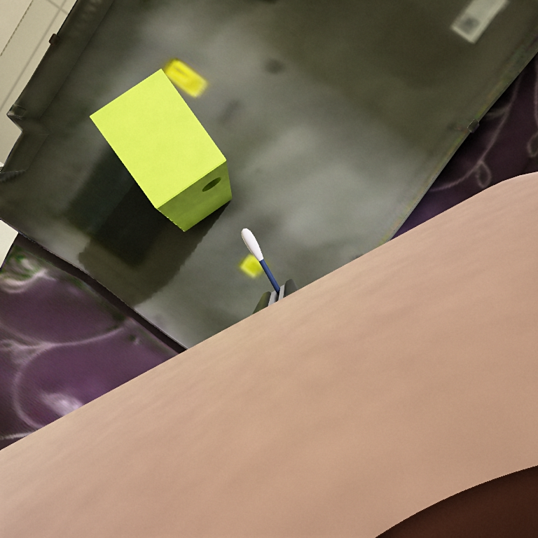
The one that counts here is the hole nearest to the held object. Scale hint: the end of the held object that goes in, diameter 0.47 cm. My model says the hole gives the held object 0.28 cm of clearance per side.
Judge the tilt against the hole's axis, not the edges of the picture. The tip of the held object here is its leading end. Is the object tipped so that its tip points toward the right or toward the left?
Its tip points toward the right.

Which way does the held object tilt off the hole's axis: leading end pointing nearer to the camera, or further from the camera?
nearer

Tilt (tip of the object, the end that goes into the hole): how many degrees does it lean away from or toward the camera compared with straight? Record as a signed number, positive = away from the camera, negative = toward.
-6°
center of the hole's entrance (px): (211,184)
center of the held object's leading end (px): (243,228)
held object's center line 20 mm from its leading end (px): (266,270)
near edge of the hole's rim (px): (210,182)
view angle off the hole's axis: 77°
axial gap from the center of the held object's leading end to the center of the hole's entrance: 2.33 cm
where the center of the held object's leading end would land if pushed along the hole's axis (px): (210,183)
